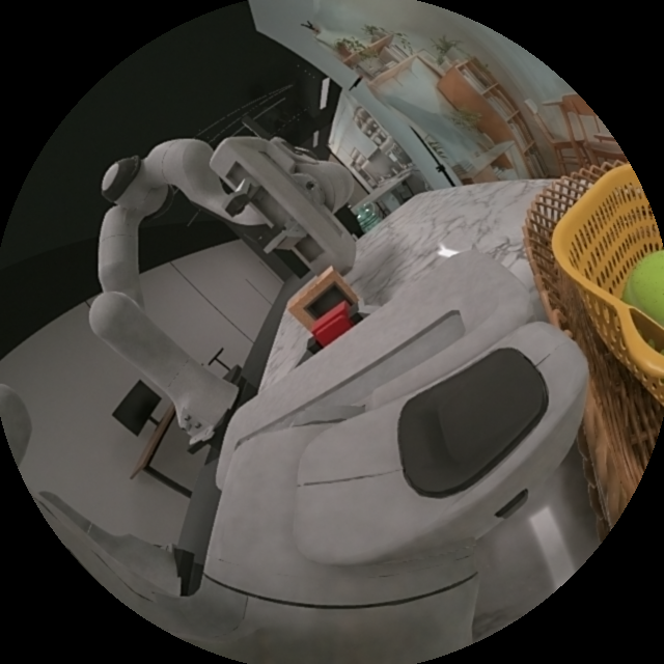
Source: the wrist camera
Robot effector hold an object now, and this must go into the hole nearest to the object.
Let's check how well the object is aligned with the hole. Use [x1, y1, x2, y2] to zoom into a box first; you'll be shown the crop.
[280, 250, 390, 360]
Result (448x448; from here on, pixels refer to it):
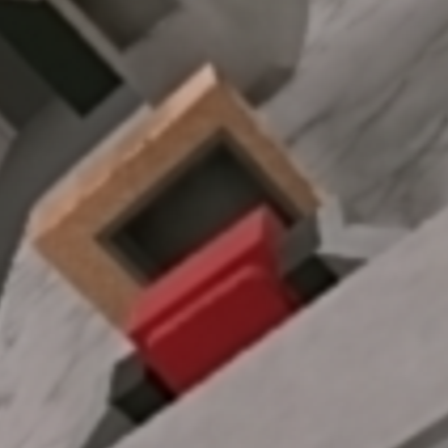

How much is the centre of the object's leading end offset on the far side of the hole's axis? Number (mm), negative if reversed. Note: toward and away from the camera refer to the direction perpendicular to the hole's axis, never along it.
4
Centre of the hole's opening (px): [214, 242]
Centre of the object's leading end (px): [251, 309]
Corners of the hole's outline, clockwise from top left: [106, 238], [222, 139], [319, 247], [206, 338]
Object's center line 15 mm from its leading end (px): [246, 343]
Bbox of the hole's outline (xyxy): [106, 139, 319, 338]

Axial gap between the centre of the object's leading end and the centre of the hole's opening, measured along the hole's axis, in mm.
Unclear from this far: about 12 to 35 mm. A closer look would settle it.
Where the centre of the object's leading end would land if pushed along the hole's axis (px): [238, 255]
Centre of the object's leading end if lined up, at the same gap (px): [223, 295]
